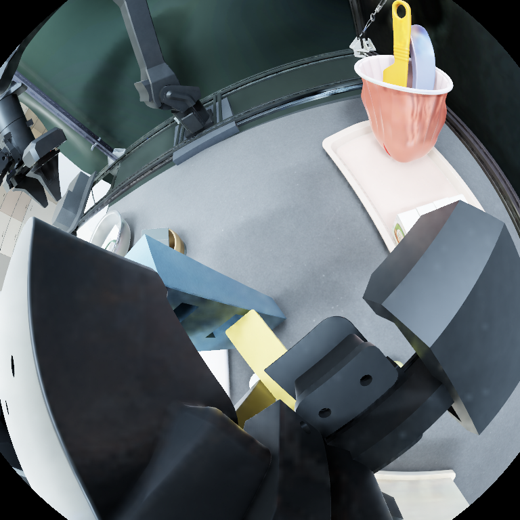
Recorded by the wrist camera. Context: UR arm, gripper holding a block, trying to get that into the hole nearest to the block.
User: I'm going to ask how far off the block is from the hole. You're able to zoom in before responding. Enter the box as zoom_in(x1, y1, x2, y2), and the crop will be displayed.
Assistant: zoom_in(170, 260, 300, 390)
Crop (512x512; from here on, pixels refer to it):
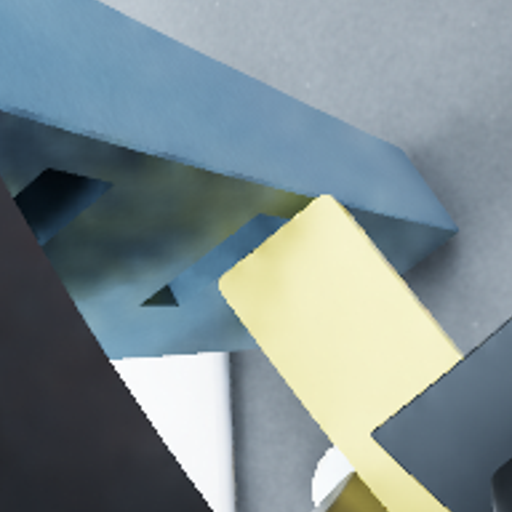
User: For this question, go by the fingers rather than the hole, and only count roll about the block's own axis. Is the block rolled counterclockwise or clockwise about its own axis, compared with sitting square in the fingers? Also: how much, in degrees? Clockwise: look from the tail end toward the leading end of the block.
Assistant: 9 degrees clockwise
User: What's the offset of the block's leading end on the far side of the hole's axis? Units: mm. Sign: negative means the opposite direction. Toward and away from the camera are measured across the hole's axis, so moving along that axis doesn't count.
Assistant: 1
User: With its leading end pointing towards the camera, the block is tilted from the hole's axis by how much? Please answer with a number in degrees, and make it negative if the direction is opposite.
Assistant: 2
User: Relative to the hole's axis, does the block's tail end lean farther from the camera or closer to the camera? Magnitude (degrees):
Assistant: 2 degrees farther
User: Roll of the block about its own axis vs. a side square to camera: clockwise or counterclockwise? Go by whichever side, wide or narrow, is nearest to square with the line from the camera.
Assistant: counterclockwise
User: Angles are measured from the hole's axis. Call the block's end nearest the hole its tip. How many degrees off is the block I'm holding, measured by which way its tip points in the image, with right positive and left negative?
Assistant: -5°
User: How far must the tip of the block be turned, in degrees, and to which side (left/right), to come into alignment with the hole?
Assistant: 5 degrees, right
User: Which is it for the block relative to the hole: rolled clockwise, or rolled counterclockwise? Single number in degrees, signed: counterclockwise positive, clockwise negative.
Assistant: -11
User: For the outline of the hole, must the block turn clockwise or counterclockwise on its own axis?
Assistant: counterclockwise
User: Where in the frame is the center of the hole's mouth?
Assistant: [216, 263]
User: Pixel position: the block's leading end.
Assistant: [277, 239]
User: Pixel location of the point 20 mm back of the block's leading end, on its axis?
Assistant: [347, 331]
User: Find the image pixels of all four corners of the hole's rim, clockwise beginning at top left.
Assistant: [138, 305], [259, 213], [293, 220], [179, 306]
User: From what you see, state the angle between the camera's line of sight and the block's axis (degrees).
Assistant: 74
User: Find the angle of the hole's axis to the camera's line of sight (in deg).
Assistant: 72
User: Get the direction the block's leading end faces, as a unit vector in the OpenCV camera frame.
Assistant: [-0.60, -0.68, 0.42]
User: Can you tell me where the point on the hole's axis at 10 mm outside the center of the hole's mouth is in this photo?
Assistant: [245, 312]
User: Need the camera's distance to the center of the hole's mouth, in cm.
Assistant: 15.2 cm
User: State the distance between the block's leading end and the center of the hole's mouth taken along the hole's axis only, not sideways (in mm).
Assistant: 1
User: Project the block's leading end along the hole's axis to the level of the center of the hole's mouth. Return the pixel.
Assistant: [273, 232]
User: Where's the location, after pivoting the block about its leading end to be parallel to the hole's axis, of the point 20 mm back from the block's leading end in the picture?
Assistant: [338, 336]
